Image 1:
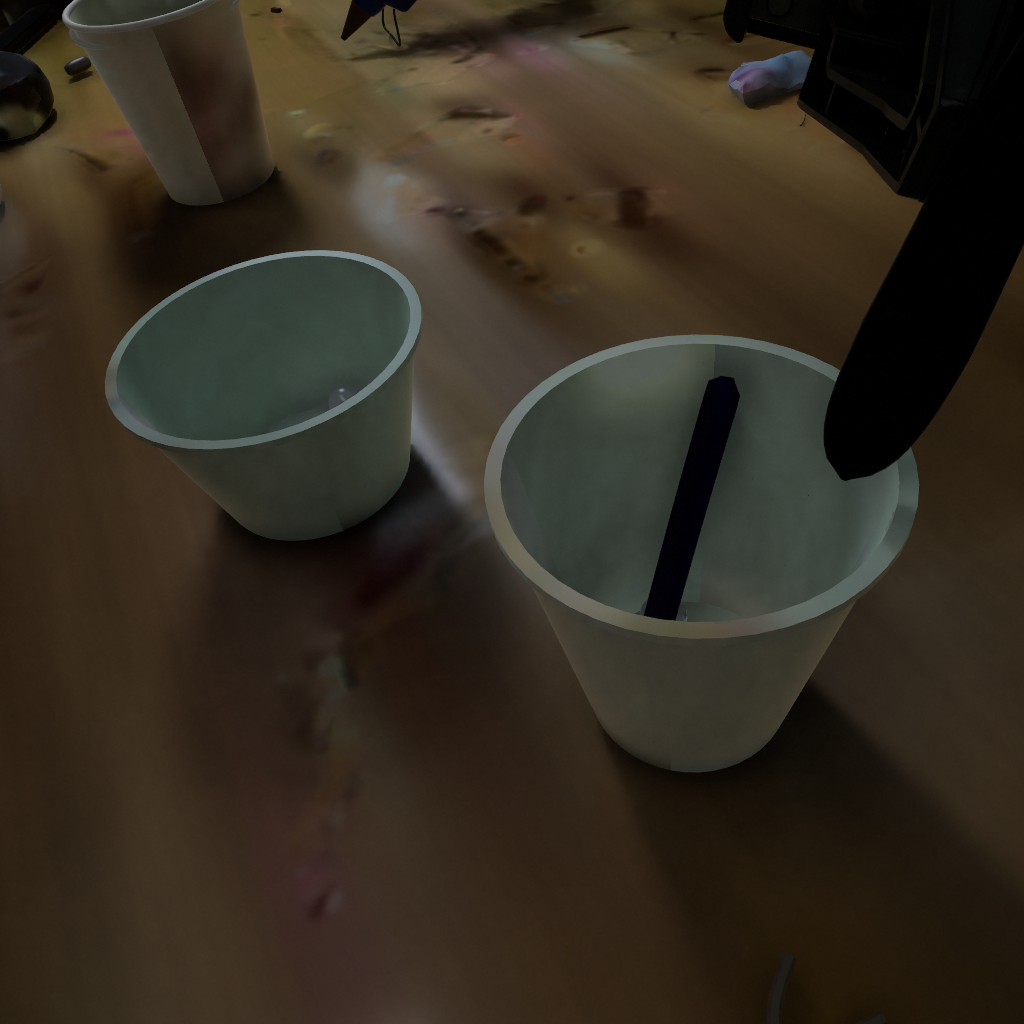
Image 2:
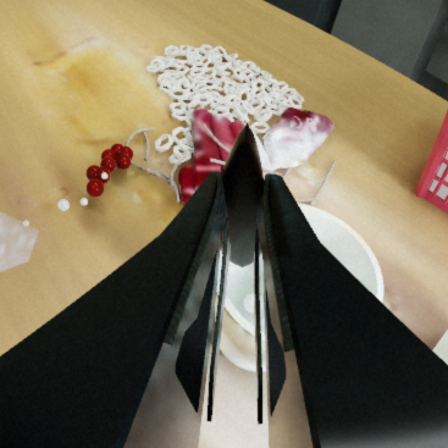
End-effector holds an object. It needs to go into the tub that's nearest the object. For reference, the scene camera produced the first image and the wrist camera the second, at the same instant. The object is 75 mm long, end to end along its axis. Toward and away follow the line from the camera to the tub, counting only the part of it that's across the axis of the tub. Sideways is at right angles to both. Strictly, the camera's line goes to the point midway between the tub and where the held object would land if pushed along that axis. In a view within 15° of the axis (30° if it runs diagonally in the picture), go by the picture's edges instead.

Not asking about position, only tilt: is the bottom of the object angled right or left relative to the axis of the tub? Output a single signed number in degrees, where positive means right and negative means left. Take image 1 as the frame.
-14
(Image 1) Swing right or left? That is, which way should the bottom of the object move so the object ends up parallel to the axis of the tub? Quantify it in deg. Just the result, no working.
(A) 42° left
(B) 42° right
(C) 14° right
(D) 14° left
C
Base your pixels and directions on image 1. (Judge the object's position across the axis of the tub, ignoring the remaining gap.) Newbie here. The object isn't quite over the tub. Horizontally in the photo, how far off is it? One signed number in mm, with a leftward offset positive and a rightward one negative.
-25.3 mm
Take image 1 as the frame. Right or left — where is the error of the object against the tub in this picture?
Right
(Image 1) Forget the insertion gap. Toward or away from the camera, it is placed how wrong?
Too much toward the camera
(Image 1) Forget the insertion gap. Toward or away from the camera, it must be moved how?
Away from the camera
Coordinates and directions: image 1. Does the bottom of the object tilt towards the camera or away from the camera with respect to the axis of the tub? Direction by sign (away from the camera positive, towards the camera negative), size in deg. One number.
-11
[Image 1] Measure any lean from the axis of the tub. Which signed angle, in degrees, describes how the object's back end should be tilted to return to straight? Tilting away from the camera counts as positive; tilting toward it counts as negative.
-11°
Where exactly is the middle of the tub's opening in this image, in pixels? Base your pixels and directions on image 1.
[691, 462]
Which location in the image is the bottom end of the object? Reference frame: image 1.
[846, 471]
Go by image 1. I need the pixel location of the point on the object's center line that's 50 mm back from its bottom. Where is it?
[997, 169]
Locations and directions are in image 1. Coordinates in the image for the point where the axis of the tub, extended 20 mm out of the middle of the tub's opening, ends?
[694, 373]
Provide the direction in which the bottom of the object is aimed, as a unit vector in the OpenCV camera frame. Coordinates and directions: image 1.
[-0.15, 0.75, 0.65]
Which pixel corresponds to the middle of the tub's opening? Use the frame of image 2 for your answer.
[302, 268]
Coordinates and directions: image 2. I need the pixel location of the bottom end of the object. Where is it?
[242, 260]
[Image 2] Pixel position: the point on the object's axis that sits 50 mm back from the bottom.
[241, 192]
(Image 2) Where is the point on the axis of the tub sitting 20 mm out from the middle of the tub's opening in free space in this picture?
[320, 240]
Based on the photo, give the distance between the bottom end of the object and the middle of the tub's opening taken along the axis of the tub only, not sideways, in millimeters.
2.8 mm
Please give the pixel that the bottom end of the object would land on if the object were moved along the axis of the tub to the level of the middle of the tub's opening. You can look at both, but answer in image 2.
[240, 264]
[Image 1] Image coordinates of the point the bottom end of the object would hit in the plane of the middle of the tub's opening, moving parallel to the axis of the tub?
[843, 483]
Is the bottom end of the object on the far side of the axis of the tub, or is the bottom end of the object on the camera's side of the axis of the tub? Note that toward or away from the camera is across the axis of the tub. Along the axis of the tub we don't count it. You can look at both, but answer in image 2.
Camera's side
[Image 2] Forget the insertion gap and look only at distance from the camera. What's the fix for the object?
Move it away from the camera.
